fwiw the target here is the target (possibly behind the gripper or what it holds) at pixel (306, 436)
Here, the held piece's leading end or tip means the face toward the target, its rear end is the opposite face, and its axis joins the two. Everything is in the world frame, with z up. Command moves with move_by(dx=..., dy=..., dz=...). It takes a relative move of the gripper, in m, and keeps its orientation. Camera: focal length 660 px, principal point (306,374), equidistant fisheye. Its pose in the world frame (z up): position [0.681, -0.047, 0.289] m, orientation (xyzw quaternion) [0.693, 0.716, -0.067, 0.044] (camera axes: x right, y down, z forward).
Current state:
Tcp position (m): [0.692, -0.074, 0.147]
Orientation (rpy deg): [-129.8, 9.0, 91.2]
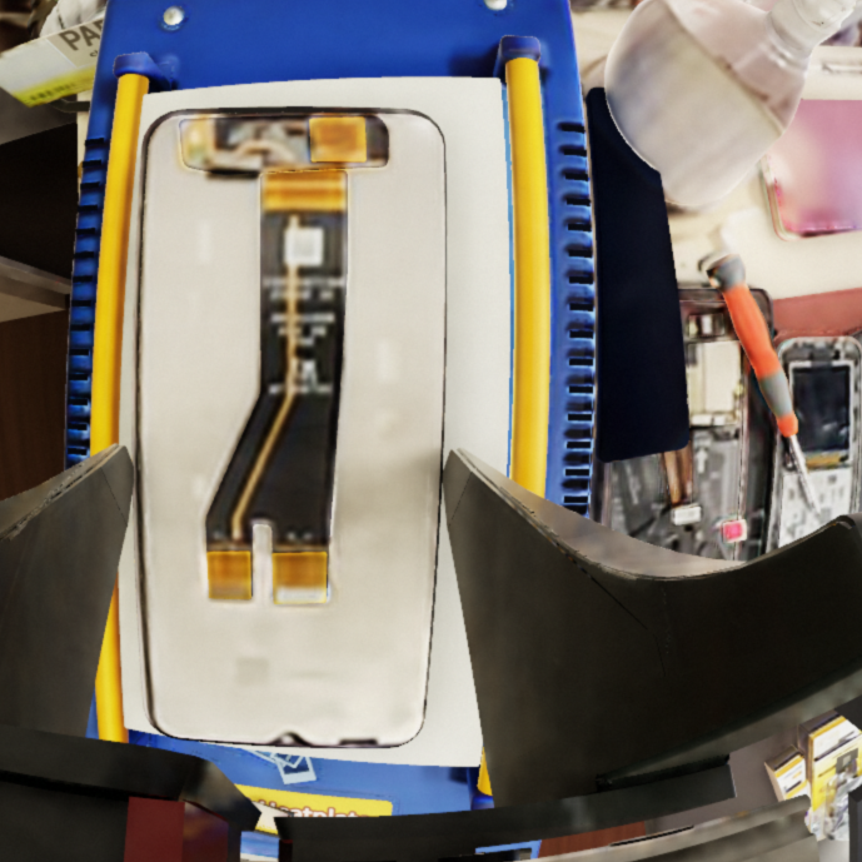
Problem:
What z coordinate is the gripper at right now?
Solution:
0.147 m
